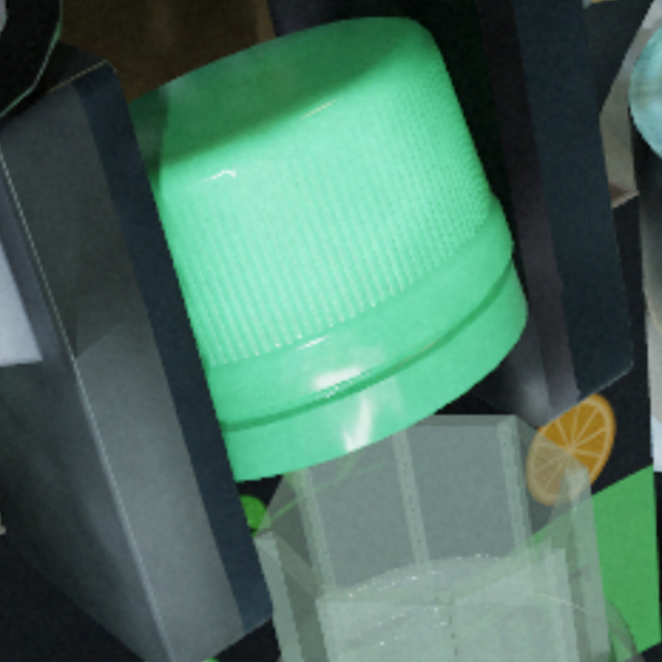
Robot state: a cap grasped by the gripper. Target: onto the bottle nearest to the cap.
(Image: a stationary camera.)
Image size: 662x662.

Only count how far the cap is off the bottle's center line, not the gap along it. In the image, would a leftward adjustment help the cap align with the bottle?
No
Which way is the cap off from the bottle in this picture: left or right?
left
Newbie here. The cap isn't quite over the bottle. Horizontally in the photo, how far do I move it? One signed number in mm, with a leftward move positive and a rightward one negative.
-3.8 mm
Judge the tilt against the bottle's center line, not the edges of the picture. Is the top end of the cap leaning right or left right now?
Left
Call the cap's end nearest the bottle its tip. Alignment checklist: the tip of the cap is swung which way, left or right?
right
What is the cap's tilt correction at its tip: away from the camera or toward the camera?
The tip needs 10° away from the camera.
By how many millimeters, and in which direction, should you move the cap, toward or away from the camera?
4.2 mm toward the camera
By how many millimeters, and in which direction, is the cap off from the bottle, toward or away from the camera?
4.2 mm away from the camera
